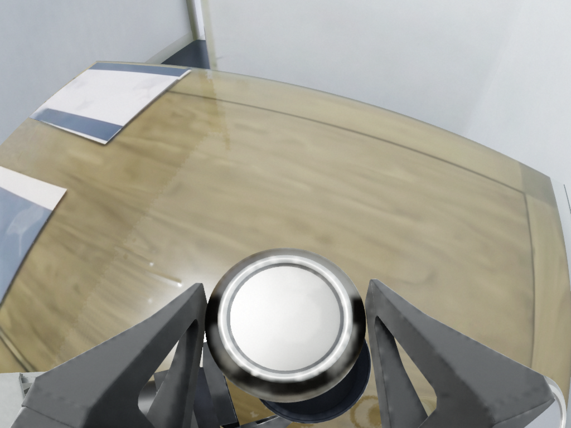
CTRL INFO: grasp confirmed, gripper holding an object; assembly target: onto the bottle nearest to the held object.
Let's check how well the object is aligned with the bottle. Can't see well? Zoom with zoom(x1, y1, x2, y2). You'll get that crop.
zoom(120, 118, 430, 428)
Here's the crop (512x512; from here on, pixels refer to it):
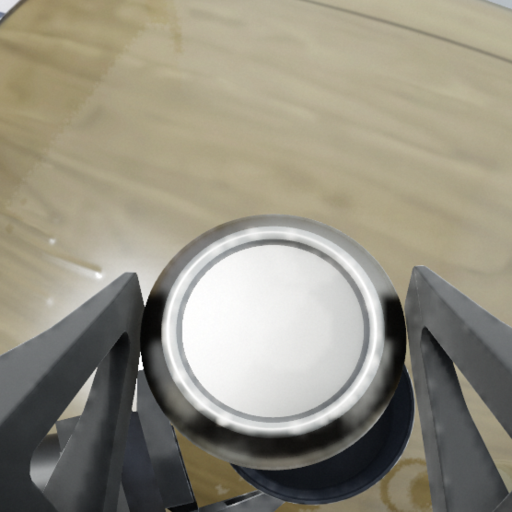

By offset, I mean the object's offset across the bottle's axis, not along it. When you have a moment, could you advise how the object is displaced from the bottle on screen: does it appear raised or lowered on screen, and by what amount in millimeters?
Raised, 13.9 mm

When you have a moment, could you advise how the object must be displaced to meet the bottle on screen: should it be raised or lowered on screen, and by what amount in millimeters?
Lowered, 13.9 mm

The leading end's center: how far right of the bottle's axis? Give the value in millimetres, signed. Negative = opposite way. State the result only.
-11.9

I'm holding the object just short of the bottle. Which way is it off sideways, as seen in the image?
Left.

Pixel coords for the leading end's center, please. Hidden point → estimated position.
(273, 339)

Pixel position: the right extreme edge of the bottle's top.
(416, 399)

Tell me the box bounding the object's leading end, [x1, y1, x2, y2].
[144, 224, 402, 468]

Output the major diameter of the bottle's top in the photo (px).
204 px

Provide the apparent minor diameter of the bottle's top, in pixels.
193 px

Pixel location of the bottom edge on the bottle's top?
(316, 506)

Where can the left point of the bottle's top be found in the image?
(210, 404)

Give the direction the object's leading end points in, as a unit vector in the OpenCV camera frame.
[0.01, 0.57, 0.82]

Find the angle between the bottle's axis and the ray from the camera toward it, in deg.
7 deg

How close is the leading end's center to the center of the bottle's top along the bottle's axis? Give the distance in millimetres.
Unclear from nearly end-on: about 21 to 36 mm. A look from the side would settle it.

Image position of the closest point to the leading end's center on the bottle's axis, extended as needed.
(323, 394)

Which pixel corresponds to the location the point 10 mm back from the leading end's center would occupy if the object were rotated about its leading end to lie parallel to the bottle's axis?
(273, 329)

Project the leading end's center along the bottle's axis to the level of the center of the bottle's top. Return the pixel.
(273, 359)
